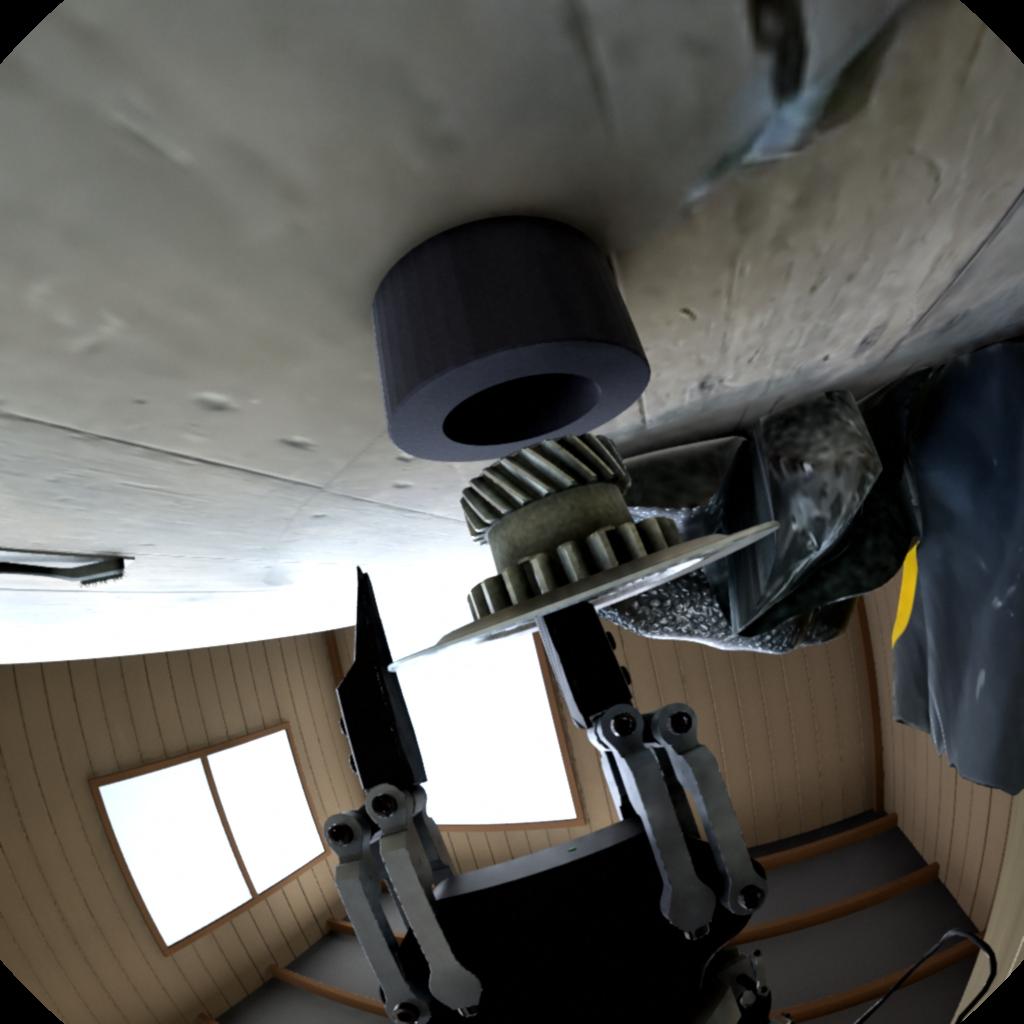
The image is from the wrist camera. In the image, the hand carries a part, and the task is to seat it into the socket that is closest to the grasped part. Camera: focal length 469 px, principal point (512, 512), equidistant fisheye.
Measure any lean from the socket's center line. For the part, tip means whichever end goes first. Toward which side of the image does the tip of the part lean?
Left
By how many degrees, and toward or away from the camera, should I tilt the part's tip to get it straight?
5 degrees, toward the camera.
